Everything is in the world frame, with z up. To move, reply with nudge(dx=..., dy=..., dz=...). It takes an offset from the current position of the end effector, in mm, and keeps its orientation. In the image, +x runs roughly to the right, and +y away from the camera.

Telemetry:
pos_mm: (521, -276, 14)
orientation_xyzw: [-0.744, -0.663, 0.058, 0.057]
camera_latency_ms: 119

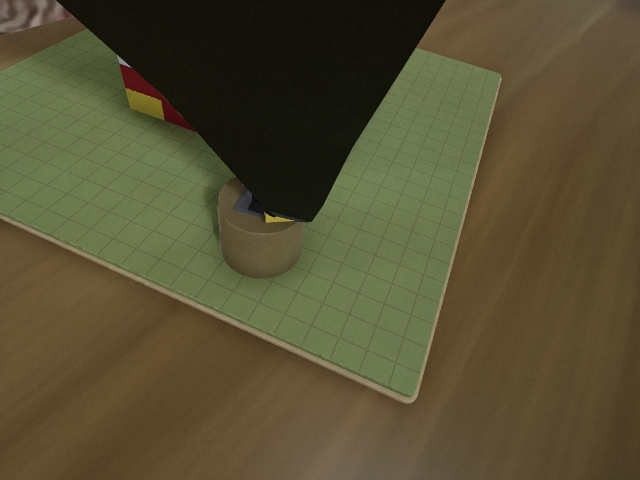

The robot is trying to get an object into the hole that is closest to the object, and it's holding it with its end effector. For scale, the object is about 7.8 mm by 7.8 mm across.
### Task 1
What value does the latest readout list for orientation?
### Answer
[-0.744, -0.663, 0.058, 0.057]

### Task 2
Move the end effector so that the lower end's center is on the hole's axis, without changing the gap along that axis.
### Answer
nudge(dx=-4, dy=6, dz=0)
